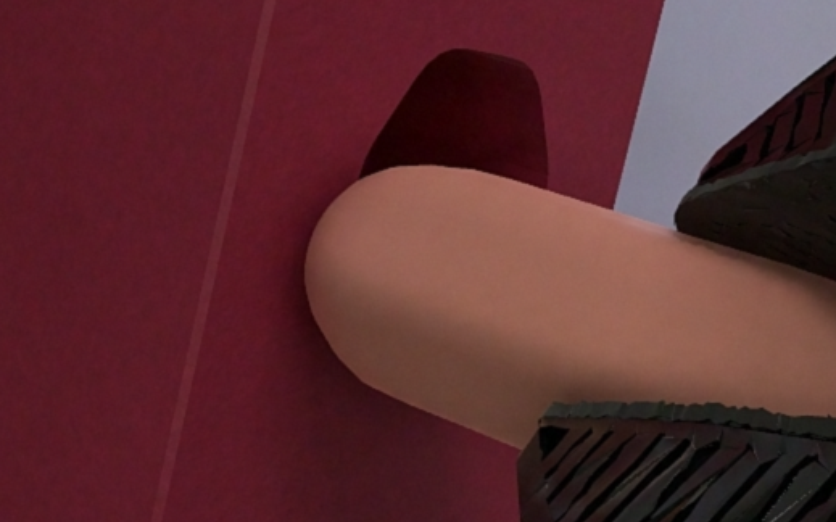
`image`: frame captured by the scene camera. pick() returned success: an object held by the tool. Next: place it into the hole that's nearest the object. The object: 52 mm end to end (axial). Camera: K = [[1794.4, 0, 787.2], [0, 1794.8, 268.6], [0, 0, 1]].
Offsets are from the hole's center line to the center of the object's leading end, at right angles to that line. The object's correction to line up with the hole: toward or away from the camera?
Away
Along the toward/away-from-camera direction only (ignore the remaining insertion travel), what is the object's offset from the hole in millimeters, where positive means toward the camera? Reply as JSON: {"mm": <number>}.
{"mm": 10.9}
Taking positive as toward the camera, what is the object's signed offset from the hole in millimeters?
+10.9 mm
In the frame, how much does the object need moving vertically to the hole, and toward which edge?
8.7 mm, toward the top edge
